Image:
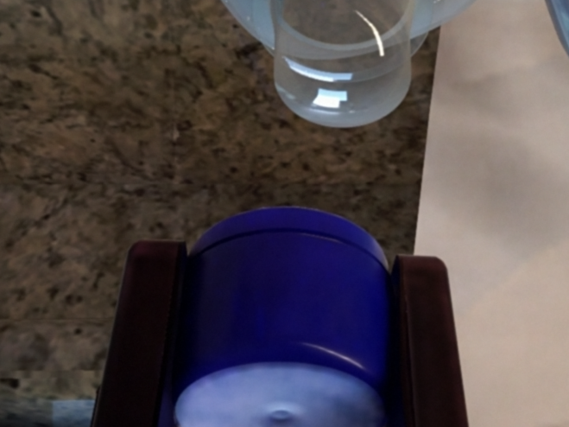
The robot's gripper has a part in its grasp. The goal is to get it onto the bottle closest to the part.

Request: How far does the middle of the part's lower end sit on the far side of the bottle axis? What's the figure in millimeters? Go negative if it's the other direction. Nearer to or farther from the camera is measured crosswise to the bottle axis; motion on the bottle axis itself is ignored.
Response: +9.7

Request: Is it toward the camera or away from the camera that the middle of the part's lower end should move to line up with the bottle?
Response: Toward

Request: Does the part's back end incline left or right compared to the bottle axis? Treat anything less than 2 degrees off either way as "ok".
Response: ok

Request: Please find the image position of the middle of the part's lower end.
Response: (288, 267)

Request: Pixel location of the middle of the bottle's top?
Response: (342, 78)

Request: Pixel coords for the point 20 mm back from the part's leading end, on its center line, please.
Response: (281, 401)

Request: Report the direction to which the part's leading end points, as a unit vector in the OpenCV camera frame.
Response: [-0.03, -0.68, 0.73]

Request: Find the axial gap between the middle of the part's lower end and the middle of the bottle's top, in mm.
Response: 30.8 mm

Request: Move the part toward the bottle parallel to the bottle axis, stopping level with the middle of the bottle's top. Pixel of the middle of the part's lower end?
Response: (296, 119)

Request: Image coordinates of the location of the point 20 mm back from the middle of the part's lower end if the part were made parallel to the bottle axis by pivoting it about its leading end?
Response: (280, 401)
